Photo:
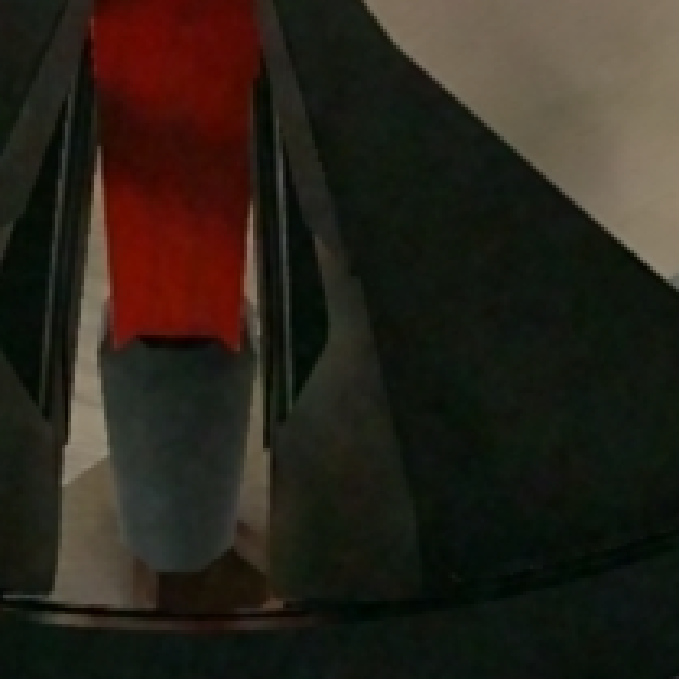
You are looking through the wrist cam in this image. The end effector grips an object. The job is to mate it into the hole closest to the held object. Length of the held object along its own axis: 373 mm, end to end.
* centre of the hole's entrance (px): [208, 580]
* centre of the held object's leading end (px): [178, 527]
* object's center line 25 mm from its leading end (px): [177, 485]
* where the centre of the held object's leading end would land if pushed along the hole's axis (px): [179, 532]
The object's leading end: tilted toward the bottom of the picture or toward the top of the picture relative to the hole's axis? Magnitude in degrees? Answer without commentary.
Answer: 8.0 degrees down
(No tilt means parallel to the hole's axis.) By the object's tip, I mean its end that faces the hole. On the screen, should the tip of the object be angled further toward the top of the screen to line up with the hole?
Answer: Yes
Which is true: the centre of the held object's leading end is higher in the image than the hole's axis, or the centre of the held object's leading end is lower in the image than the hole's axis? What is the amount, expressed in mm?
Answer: 13 mm higher
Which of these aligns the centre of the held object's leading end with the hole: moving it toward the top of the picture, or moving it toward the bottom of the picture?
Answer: down
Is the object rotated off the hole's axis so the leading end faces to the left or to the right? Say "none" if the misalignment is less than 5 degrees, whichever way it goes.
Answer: none
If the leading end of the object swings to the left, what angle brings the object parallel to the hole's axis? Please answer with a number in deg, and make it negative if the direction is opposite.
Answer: -3.4
